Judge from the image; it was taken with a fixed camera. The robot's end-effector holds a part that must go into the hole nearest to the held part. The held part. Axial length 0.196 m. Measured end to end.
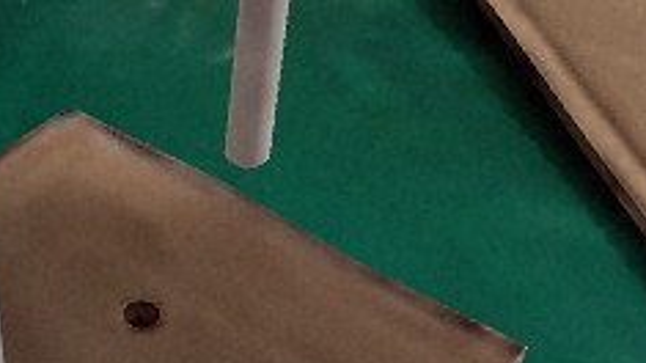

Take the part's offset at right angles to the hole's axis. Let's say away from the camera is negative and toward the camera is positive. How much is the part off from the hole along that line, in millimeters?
-2.4 mm

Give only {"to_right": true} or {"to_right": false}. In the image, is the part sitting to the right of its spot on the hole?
{"to_right": true}

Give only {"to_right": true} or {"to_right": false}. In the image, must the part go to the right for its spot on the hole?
{"to_right": false}
